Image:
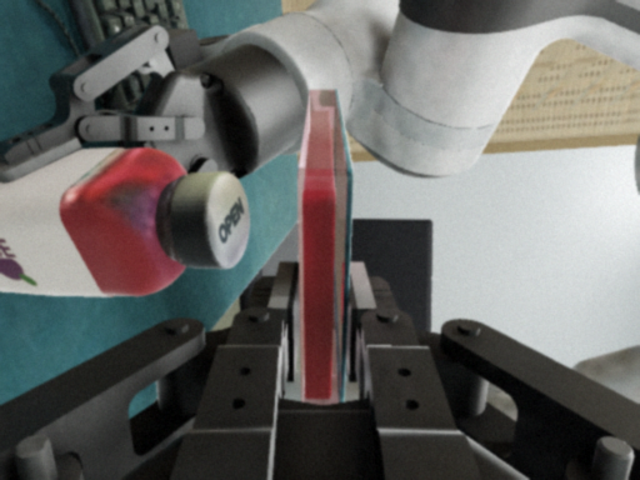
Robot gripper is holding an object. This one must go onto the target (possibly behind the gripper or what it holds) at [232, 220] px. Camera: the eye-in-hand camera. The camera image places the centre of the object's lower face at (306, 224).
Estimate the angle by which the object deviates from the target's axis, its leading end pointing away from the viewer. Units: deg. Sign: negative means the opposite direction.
-15
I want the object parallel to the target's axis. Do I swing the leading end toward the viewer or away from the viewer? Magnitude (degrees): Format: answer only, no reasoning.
away, 15 deg
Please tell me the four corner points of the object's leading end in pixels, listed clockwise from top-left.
(309, 88), (310, 247), (301, 430), (297, 171)
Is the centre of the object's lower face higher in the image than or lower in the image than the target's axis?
lower
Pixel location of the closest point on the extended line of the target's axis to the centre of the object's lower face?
(312, 220)
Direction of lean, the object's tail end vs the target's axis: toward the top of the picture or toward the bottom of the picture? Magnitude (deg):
0 deg
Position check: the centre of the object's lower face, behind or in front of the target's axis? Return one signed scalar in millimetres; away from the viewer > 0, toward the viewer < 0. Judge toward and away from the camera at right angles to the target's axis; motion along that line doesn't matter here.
-9.6
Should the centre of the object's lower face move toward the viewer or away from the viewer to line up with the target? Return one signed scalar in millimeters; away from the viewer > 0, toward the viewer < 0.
9.6
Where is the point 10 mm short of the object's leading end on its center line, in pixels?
(331, 225)
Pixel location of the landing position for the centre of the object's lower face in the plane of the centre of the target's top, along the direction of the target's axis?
(222, 224)
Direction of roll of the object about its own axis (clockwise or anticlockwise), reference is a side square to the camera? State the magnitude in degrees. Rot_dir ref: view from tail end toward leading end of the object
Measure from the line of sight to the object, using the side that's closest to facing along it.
anticlockwise, 24 deg
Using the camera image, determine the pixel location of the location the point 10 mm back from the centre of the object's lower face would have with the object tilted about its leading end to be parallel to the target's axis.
(330, 225)
